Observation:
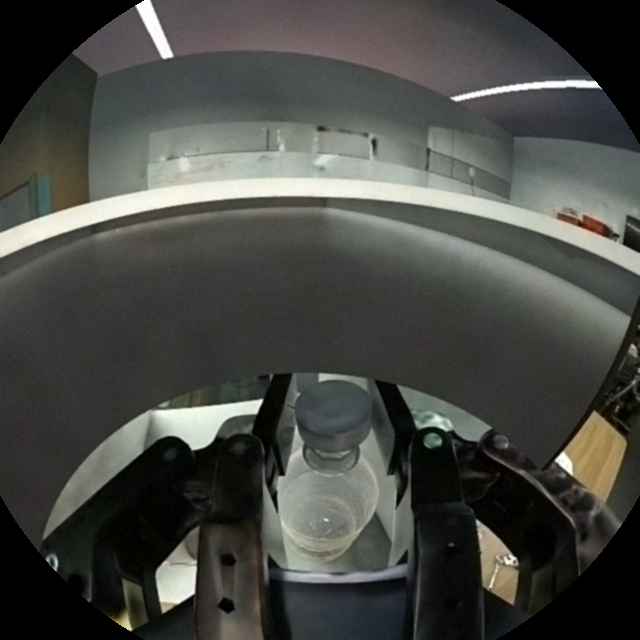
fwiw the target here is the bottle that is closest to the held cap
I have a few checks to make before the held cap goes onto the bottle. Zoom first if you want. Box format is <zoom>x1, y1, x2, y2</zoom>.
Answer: <zoom>270, 390, 390, 510</zoom>
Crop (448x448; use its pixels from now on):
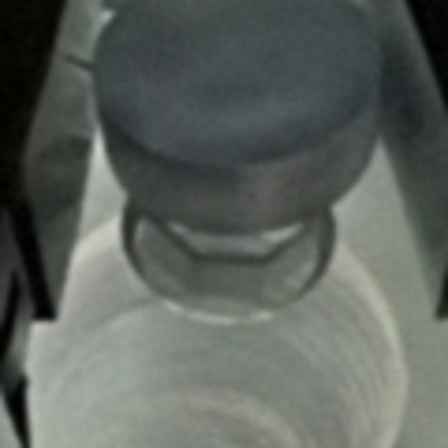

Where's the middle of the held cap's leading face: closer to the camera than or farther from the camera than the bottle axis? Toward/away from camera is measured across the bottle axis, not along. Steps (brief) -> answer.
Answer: Leading end at (240, 126), bottle at (233, 191)
Gap along the axis ≈ 19.6 mm
Pushed straight on, it lands at (228, 227)
Its miss has a component of 36.2 px closer to the camera
Scale that way ≈ 6.78 px/mm
Offset = 36.2 / 6.78 = 5.3 mm
Final answer: Closer

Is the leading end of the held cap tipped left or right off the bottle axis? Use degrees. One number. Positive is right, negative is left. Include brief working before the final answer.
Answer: Leading end at (240, 126)
10 mm back along its center line: (235, 59)
If it were straight, that would be at (247, 60)
The difference has a component of 11.8 px left
At about 10.59 px/mm, that's 11.8 / 10.59 = 1.1 mm
Its tail end leans asin(1.1 / 10) = 6° that way, so its leading end points right
Final answer: 6

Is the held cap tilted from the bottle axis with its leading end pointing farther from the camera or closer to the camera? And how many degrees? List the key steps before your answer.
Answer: Leading end at (240, 126)
10 mm back along its center line: (235, 59)
If it were straight, that would be at (247, 60)
The difference has a component of 0.9 px farther from the camera
At about 7.62 px/mm, that's 0.9 / 7.62 = 0.1 mm
Its tail end leans asin(0.1 / 10) = 1° that way, so its leading end points closer to the camera
Final answer: Closer, 1°
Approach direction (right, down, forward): [-0.03, 0.89, 0.46]
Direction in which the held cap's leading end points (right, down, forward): [0.08, 0.90, 0.44]
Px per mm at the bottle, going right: 8.4
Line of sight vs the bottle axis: 35°
